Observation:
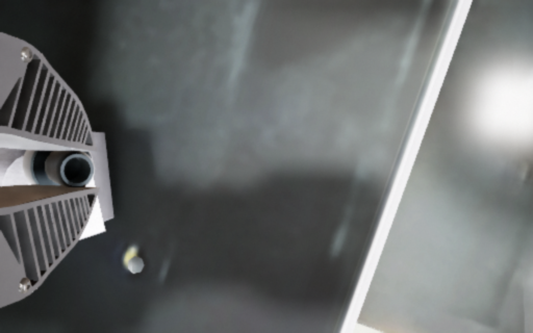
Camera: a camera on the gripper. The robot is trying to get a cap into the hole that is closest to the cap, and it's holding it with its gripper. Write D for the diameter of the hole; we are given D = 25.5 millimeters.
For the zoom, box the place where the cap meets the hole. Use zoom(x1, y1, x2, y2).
zoom(0, 80, 190, 270)
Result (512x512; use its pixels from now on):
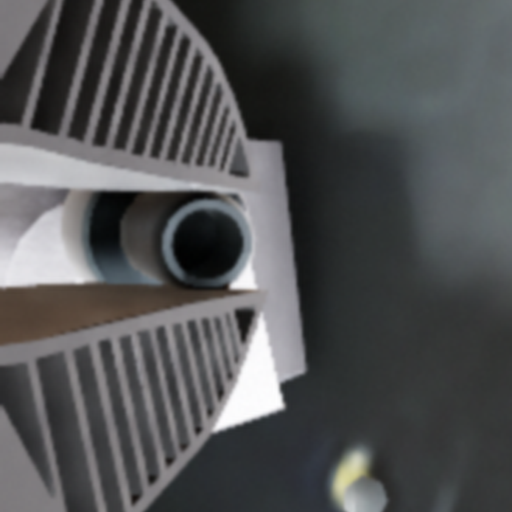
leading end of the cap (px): (142, 225)
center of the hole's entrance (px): (107, 292)
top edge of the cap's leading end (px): (148, 145)
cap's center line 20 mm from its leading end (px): (182, 236)
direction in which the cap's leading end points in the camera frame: [-0.54, -0.07, 0.84]
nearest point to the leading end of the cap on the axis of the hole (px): (120, 293)
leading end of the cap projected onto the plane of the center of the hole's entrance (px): (130, 225)
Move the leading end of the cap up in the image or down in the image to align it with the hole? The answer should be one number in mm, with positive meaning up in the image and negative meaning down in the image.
-8.8
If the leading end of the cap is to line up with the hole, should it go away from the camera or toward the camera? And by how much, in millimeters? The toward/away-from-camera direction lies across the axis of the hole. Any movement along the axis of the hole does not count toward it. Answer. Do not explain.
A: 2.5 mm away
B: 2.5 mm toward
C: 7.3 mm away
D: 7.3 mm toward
B
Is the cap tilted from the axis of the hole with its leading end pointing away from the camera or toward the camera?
away
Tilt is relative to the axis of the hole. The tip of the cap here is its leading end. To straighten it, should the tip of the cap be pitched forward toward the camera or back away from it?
The tip should be pitched forward toward the camera.
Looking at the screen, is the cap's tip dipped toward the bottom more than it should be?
No
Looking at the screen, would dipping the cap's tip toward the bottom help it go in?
Yes
